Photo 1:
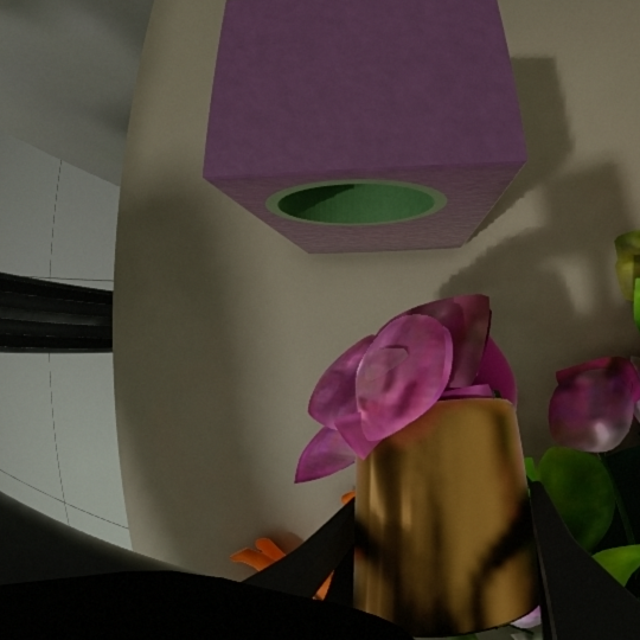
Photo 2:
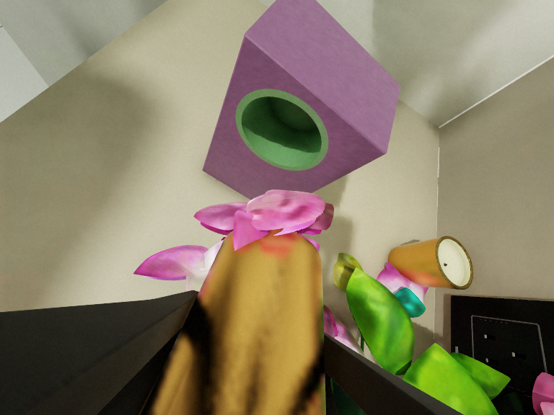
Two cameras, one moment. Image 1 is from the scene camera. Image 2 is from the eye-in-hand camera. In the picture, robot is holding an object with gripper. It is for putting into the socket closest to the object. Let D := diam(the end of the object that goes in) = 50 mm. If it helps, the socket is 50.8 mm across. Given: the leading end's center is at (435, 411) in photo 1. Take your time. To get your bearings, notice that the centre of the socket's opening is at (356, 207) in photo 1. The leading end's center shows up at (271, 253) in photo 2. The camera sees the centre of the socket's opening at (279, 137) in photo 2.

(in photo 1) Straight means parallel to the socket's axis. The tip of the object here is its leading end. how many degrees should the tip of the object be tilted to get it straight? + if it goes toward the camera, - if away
+20°
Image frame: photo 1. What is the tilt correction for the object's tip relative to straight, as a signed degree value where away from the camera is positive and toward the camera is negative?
-20°
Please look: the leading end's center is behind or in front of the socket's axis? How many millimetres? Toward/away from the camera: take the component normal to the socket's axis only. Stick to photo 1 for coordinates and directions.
in front, 4.1 mm
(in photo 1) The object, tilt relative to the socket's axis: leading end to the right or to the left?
left
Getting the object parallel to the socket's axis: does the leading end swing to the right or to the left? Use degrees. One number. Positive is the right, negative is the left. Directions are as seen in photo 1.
2
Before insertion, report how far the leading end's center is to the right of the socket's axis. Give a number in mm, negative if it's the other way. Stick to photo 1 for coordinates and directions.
22.7
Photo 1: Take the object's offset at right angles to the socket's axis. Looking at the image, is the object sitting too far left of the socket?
No
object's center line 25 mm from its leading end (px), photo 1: (441, 492)
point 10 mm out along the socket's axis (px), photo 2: (273, 148)
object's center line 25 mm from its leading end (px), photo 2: (260, 307)
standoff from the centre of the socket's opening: 65.4 mm
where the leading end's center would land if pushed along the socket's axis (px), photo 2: (312, 156)
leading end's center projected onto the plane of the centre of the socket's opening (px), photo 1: (427, 200)
